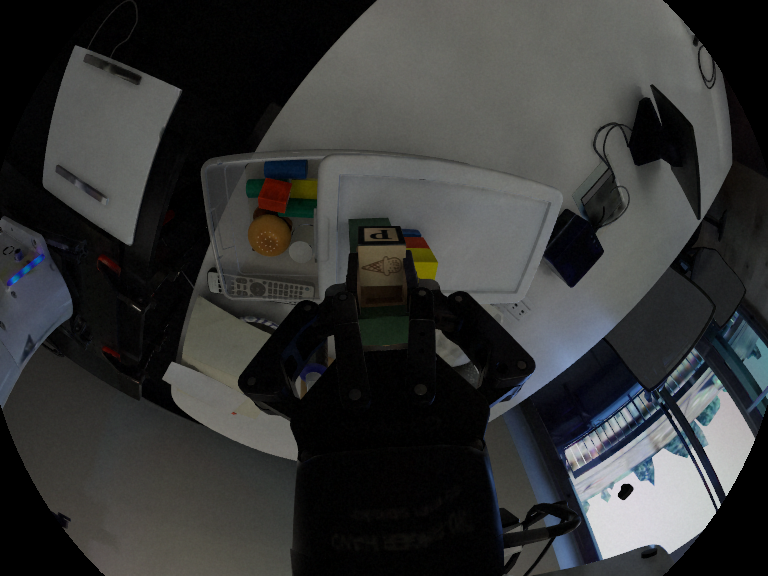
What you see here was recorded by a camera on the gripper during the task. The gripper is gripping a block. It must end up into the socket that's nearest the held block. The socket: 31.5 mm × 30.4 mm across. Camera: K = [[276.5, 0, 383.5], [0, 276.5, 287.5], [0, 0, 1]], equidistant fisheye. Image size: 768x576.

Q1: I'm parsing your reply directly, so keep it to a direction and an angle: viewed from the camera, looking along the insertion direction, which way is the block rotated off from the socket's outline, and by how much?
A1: clockwise 4°
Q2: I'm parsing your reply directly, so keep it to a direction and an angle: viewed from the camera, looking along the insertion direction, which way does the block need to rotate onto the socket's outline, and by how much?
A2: counterclockwise 4°
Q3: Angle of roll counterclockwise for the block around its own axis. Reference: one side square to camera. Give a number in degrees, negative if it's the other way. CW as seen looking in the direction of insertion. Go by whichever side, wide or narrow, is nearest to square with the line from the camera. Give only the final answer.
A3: 4
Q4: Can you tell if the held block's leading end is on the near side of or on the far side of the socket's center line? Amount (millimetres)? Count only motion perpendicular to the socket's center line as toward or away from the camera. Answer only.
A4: 0.2 mm to the near side
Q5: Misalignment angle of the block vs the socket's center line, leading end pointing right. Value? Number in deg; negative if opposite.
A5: 0
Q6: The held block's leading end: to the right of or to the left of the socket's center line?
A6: left
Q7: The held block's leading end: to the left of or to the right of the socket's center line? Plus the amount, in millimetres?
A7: 4.0 mm left
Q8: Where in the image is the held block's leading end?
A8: x=380, y=274
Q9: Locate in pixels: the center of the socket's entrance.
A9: x=385, y=289
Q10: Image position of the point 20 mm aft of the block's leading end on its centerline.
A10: x=380, y=249
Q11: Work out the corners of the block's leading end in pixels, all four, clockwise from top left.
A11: x=359, y=264, x=399, y=264, x=403, y=286, x=359, y=287
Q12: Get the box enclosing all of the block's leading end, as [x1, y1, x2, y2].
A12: [359, 264, 403, 287]
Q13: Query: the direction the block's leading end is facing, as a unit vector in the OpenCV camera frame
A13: [-0.02, 0.81, 0.58]
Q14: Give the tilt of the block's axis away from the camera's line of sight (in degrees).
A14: 57
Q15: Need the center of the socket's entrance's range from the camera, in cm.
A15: 20.0 cm
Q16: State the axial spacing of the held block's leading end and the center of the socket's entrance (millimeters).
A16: 13.0
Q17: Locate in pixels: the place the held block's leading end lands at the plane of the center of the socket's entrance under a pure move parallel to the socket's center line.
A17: x=380, y=289
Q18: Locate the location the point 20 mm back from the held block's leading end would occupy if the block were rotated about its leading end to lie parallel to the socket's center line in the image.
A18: x=380, y=249
